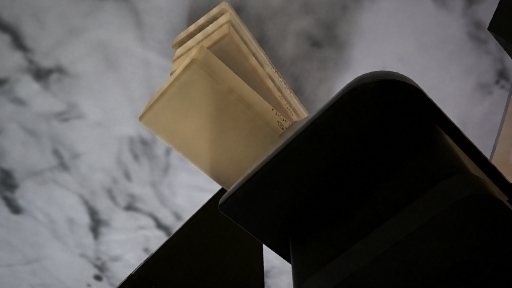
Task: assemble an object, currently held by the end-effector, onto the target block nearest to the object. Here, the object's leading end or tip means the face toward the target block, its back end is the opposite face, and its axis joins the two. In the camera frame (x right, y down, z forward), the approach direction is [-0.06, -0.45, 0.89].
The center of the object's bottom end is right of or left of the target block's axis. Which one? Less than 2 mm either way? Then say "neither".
neither

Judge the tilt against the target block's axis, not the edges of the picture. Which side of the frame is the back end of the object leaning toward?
Left

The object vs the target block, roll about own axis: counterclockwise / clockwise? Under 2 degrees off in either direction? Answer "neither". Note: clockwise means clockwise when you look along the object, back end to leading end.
Counterclockwise

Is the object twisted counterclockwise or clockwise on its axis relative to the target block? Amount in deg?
Counterclockwise, 12 degrees

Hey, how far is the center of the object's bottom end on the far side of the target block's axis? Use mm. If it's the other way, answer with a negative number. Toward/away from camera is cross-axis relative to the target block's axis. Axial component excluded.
-2
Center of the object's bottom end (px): (268, 153)
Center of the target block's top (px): (265, 139)
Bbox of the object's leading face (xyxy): [148, 42, 377, 242]
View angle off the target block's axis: 27 degrees
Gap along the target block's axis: 13 mm
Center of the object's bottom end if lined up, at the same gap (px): (268, 158)
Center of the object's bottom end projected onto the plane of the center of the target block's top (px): (265, 135)
